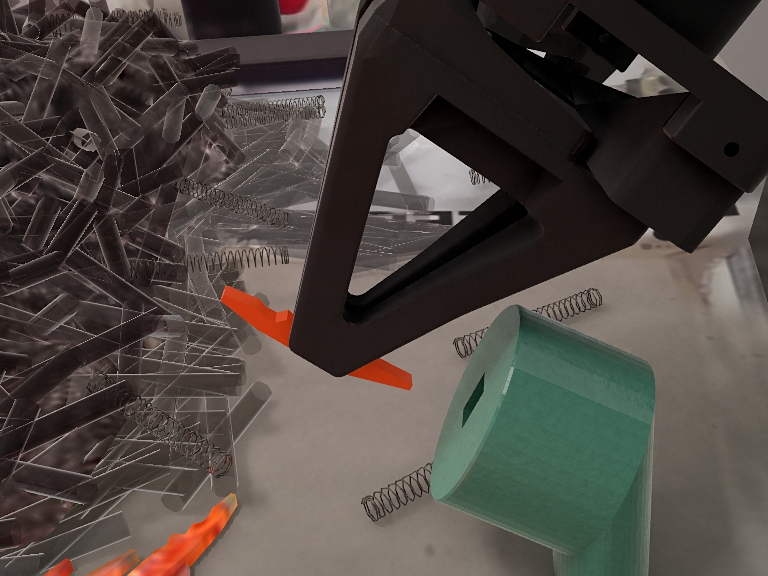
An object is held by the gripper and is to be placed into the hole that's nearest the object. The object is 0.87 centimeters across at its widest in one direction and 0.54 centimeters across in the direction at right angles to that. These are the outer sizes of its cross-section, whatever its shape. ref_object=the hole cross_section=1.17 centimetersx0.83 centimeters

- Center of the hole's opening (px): (473, 400)
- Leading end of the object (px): (410, 383)
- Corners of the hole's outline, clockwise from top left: (484, 371), (483, 391), (461, 429), (463, 408)
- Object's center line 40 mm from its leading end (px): (256, 306)
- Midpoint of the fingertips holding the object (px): (313, 355)
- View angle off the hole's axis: 78°
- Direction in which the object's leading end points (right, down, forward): [0.87, 0.45, 0.22]
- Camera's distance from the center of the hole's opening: 23.7 cm
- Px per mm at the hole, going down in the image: 4.4
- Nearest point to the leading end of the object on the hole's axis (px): (416, 376)
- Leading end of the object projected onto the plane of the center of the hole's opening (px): (465, 406)
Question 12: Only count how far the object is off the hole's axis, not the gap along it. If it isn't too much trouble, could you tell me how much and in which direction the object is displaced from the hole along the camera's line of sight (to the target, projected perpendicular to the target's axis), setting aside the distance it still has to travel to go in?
5.0 mm away from the camera
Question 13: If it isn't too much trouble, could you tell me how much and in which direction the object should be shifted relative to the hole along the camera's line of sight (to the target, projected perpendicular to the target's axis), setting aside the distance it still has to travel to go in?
5.0 mm toward the camera
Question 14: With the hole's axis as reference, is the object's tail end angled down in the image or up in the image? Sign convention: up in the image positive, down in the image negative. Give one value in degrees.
4
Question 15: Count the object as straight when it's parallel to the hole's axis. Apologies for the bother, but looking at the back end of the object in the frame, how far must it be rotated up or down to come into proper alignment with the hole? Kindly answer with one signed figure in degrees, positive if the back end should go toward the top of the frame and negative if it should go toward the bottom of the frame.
-4°
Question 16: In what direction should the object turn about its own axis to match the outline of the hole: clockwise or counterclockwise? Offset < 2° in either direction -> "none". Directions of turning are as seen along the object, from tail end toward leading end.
Clockwise
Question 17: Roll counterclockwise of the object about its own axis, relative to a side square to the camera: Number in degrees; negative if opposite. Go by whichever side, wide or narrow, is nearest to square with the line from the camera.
-24
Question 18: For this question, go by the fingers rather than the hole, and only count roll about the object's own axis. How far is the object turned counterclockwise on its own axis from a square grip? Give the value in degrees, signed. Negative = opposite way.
1
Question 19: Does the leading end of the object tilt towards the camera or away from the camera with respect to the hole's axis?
Away
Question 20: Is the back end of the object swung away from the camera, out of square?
No
